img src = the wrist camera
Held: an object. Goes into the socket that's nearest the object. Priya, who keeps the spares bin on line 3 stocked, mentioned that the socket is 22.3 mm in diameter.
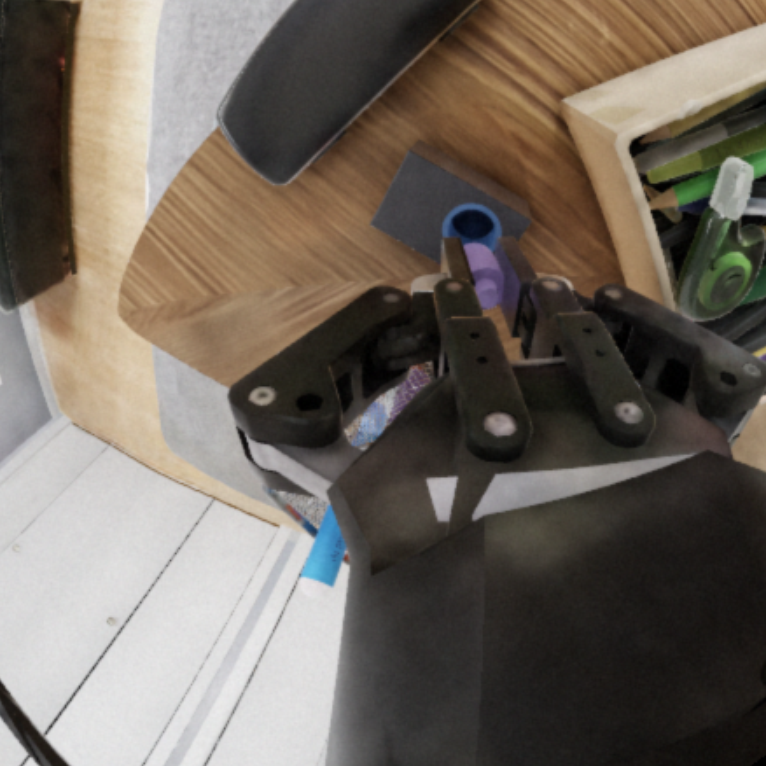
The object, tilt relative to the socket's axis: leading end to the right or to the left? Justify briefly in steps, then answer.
Leading end at (473, 261)
30 mm back along its center line: (486, 295)
If it were straight, that would be at (468, 296)
The difference has a component of 17.0 px to the right
At about 2.85 px/mm, that's 17.0 / 2.85 = 6.0 mm
Its rear end leans asin(6.0 / 30) = 12° that way, so its leading end points to the left
So: Left
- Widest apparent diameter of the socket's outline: 48 px
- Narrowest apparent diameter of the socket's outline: 45 px
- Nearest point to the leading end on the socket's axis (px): (468, 255)
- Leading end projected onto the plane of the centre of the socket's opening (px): (475, 237)
